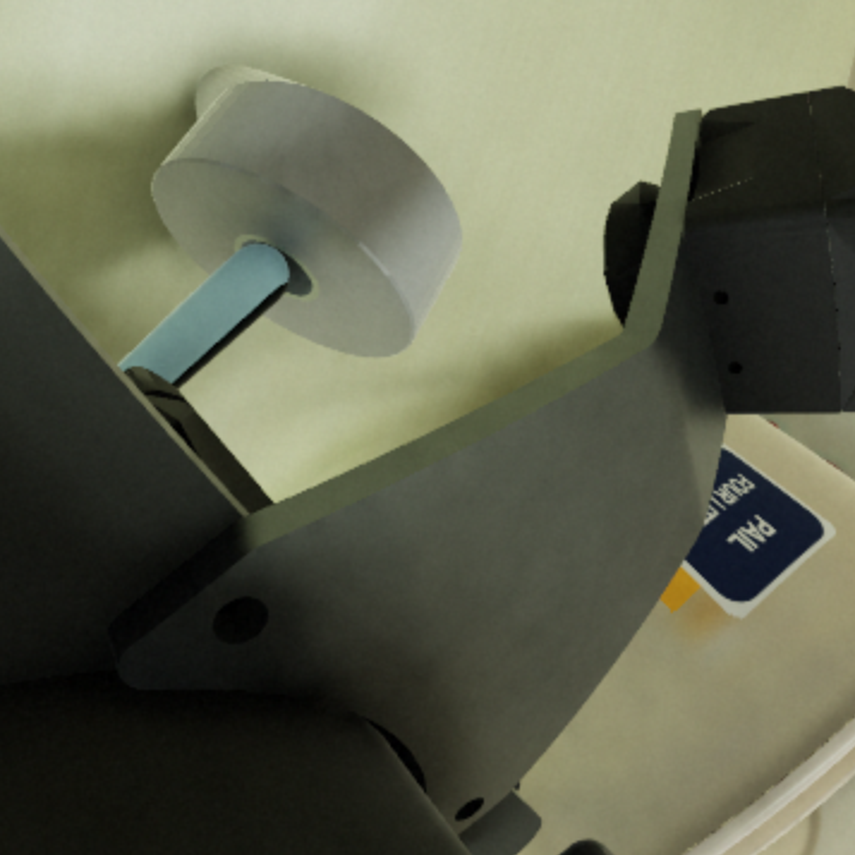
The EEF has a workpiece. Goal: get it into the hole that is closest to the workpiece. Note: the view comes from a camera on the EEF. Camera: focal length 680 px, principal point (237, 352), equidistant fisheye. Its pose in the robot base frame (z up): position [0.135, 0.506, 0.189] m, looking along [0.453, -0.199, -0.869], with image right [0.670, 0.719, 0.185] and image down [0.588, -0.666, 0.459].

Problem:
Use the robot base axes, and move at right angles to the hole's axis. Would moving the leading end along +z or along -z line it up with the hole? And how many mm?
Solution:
7.2 mm -z
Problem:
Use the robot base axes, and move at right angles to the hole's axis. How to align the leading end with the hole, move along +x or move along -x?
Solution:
+x
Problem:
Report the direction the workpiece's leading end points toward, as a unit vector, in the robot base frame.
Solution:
[0.22, 0.89, -0.40]
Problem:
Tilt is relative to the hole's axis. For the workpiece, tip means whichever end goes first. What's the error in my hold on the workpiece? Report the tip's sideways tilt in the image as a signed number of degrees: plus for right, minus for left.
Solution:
13.1°
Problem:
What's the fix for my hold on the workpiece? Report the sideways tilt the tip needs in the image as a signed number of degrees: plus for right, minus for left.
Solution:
-13.1°
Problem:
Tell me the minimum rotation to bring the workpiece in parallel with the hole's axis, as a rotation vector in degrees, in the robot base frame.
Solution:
[-4, 6, 11]
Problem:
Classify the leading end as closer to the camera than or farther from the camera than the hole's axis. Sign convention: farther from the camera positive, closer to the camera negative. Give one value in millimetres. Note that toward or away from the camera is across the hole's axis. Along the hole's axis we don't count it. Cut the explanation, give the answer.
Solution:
-9.7
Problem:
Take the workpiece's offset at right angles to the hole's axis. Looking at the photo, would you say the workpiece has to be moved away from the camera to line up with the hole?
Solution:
Yes
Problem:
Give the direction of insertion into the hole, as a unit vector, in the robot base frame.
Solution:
[0.00, 0.88, -0.48]
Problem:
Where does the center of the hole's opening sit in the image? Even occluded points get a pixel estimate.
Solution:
(275, 268)
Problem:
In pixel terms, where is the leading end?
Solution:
(278, 256)
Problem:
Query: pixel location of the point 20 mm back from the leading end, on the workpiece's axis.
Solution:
(209, 316)
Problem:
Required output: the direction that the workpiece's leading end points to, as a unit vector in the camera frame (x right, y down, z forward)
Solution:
[0.71, -0.65, 0.27]
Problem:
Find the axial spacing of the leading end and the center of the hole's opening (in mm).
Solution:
1.1
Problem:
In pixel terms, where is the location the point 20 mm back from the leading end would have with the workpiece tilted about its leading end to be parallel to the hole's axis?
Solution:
(226, 332)
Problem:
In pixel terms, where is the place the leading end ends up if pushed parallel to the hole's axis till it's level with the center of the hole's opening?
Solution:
(281, 252)
